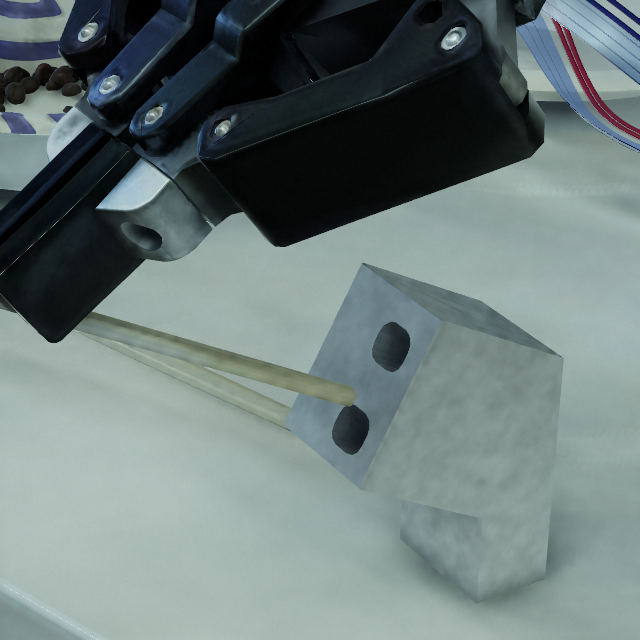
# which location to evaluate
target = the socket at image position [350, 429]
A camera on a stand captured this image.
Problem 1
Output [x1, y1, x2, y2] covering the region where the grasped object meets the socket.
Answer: [200, 330, 400, 530]
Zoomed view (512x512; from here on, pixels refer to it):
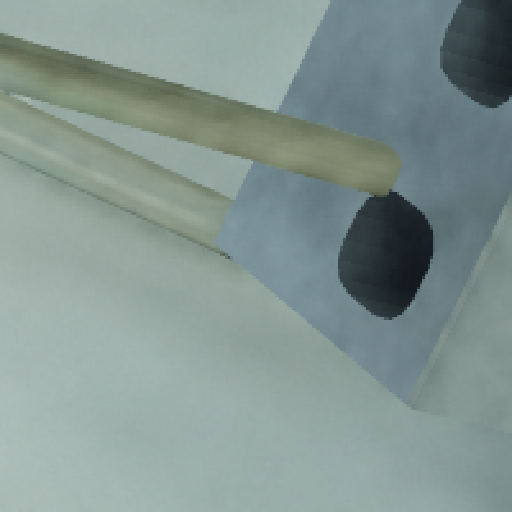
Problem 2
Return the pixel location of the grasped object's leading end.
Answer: (380, 169)
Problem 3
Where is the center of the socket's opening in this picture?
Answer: (385, 255)
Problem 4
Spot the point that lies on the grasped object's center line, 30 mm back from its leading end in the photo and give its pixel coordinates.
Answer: (117, 93)
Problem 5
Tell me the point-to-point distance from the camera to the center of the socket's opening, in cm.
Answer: 53.4 cm
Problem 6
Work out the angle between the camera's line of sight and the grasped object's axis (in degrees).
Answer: 49°
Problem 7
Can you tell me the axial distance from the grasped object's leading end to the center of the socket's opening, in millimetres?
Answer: 6.4 mm
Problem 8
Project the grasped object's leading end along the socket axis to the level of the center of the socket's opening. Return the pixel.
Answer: (433, 183)
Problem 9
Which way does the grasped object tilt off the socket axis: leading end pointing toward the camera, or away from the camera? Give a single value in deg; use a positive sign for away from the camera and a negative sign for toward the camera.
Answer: -1
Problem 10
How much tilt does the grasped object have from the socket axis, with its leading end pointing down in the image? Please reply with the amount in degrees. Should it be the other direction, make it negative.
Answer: 1
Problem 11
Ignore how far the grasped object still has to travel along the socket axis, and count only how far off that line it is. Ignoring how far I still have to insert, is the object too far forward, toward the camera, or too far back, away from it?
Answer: It's too far forward.
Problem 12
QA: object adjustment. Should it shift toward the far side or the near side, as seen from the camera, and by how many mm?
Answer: Far side, 3.6 mm
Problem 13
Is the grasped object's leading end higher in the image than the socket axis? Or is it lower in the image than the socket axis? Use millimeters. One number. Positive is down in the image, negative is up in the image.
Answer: -7.1
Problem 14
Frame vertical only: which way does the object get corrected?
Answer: Toward the bottom
